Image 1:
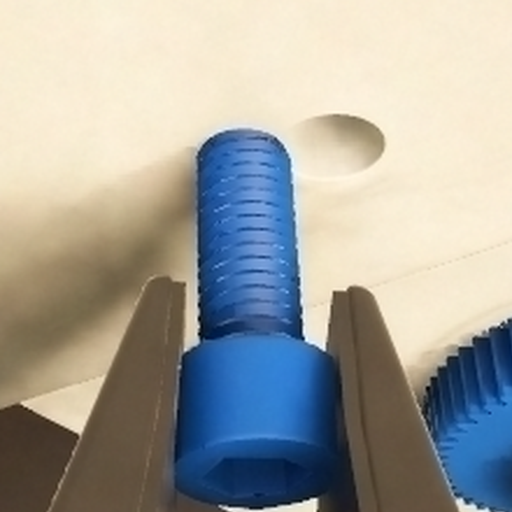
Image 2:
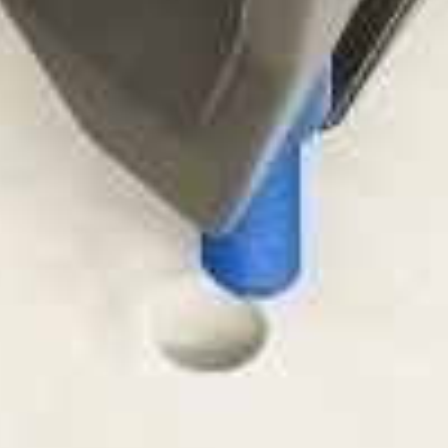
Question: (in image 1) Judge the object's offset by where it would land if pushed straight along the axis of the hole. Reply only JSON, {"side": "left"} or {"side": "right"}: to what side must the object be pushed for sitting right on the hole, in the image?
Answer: {"side": "right"}
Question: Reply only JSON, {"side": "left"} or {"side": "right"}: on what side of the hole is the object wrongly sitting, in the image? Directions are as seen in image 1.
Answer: {"side": "left"}
